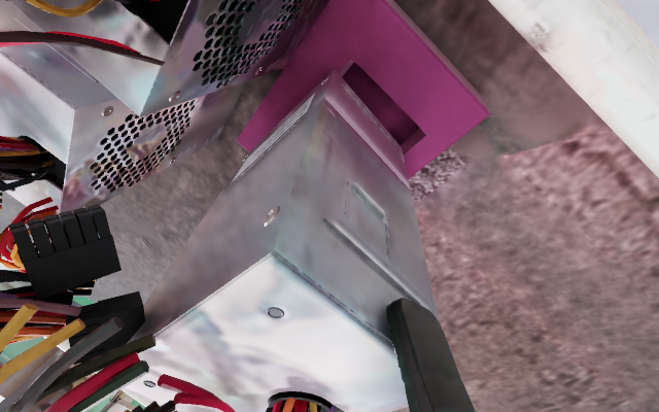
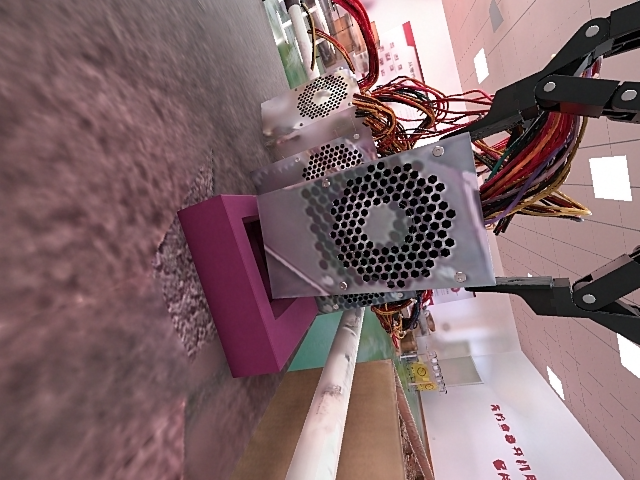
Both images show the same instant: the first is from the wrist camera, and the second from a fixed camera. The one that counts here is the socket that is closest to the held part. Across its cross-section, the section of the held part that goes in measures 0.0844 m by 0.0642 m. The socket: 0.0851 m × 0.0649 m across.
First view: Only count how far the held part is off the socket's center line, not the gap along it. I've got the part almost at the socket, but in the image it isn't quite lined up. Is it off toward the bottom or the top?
bottom

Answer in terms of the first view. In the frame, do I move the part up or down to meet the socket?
up

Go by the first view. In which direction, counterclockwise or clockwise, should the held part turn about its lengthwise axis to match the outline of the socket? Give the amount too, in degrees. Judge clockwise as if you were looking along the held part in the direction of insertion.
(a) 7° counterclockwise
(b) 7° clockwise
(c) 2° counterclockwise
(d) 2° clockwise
a

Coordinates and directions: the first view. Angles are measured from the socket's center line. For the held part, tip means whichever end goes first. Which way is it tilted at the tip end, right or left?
left

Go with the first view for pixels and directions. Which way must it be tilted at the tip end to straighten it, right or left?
right

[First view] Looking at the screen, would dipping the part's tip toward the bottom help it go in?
Yes
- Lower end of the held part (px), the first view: (321, 151)
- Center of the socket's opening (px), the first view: (344, 143)
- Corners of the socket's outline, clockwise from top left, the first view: (351, 57), (427, 134), (339, 209), (276, 151)
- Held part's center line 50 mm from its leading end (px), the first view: (310, 191)
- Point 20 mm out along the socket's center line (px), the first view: (336, 154)
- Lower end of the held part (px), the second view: (286, 244)
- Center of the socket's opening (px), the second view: (276, 260)
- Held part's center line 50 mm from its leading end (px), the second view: (336, 235)
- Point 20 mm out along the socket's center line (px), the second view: (296, 254)
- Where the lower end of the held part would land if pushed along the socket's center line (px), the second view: (276, 247)
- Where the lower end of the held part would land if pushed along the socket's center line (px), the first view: (325, 145)
